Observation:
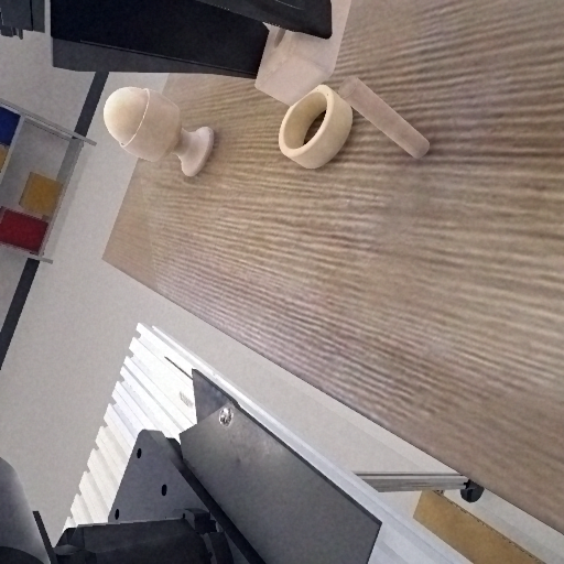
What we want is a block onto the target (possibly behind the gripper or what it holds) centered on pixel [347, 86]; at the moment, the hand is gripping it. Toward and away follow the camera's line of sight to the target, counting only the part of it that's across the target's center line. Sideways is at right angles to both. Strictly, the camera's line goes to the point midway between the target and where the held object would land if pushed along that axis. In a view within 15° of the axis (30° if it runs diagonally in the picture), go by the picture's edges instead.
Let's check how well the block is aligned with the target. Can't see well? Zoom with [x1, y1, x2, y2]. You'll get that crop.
[240, 0, 420, 180]
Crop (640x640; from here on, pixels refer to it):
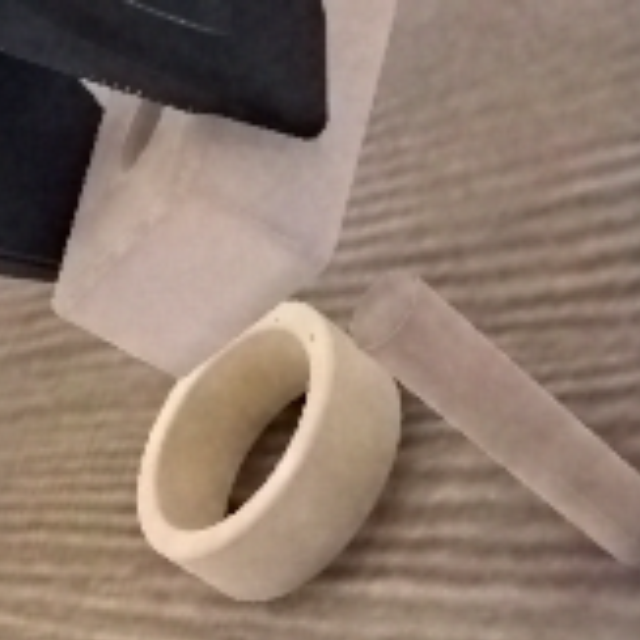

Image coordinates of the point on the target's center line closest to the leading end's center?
(292, 231)

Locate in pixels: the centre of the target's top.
(381, 306)

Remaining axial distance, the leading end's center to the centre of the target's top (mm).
13.4 mm

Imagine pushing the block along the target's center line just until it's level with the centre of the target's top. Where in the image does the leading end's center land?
(370, 276)

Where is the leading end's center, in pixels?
(282, 200)

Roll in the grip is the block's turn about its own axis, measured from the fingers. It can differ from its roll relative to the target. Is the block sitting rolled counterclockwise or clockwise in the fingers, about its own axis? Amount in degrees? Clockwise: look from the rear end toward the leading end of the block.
Clockwise, 1 degree

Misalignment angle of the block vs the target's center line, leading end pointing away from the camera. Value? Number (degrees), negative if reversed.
-11

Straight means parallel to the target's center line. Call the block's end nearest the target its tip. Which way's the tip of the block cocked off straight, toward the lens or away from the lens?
Toward

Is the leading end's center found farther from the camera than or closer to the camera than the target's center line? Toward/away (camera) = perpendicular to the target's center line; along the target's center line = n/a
Farther

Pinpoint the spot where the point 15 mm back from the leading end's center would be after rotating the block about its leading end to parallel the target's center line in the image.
(171, 106)

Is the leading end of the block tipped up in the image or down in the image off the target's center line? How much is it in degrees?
Up, 9 degrees

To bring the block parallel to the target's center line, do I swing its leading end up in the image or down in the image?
Down

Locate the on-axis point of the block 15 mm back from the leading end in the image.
(150, 122)
